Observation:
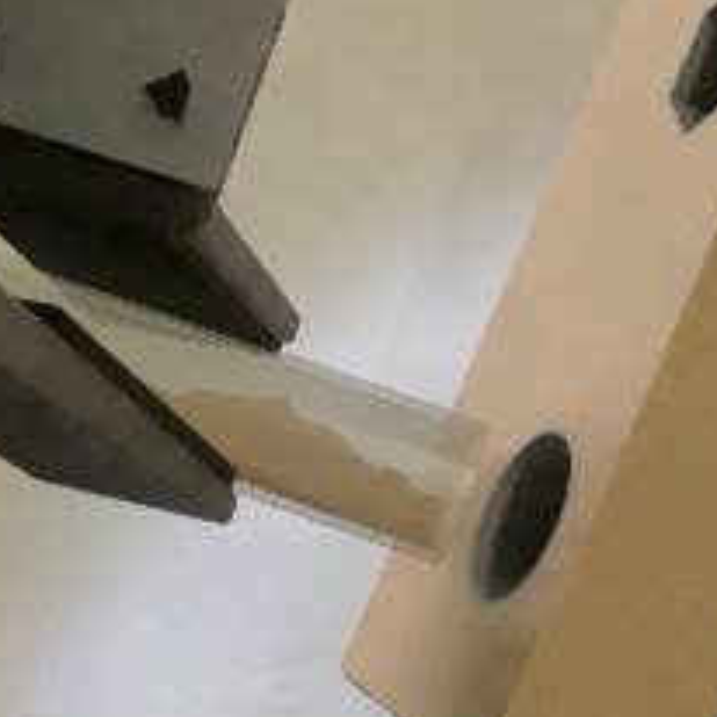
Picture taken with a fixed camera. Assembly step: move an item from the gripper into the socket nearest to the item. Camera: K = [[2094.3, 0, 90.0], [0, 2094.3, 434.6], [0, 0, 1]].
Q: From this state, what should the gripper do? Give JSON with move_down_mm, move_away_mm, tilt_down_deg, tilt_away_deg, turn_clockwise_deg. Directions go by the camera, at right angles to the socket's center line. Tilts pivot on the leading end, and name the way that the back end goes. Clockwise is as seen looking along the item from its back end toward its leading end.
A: {"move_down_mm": -0.3, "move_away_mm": -10.8, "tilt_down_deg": -4, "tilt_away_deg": -14, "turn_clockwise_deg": 0}

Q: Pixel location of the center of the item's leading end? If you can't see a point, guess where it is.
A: [463, 494]

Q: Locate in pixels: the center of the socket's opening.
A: [519, 516]

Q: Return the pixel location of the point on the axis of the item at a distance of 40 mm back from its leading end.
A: [167, 389]

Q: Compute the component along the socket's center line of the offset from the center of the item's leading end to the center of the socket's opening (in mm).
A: 3.7 mm

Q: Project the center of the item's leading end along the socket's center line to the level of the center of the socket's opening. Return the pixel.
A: [488, 505]
